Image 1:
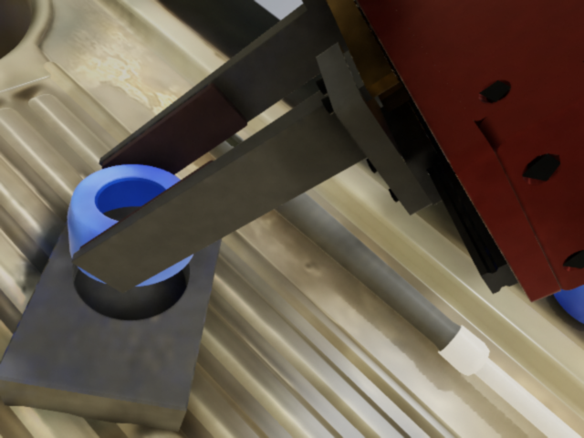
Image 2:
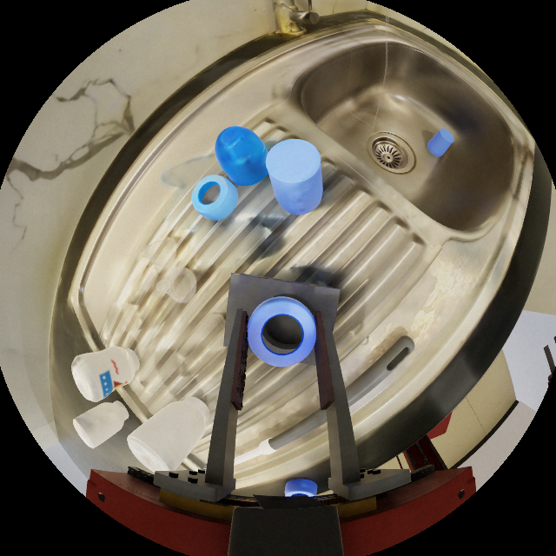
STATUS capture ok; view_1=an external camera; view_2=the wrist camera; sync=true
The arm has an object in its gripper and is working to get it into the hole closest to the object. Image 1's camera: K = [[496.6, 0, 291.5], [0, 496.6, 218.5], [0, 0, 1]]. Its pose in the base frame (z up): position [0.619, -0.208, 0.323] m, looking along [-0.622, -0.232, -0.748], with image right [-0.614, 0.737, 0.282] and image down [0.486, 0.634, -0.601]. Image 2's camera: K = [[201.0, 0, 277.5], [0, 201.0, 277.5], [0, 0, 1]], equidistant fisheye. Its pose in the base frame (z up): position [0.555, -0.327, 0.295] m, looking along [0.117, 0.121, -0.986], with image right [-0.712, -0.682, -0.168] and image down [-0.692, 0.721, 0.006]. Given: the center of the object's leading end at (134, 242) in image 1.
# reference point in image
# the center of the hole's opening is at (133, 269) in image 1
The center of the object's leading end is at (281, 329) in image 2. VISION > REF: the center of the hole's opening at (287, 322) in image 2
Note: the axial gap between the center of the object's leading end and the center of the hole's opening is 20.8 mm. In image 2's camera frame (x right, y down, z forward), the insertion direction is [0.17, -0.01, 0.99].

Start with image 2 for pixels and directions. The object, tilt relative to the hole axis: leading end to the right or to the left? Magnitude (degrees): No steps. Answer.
10° left
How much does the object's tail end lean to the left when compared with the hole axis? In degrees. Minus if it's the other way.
-10
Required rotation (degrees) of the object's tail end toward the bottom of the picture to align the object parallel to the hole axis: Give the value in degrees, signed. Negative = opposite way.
5
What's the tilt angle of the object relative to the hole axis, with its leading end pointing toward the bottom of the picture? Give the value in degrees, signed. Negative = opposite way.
5
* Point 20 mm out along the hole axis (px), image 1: (135, 240)
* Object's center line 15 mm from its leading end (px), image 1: (133, 211)
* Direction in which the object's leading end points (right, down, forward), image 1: [-0.18, 0.74, 0.65]
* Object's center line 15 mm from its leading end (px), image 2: (282, 333)
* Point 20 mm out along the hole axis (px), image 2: (283, 328)
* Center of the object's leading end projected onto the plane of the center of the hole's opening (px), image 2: (285, 322)
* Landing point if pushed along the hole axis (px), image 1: (132, 271)
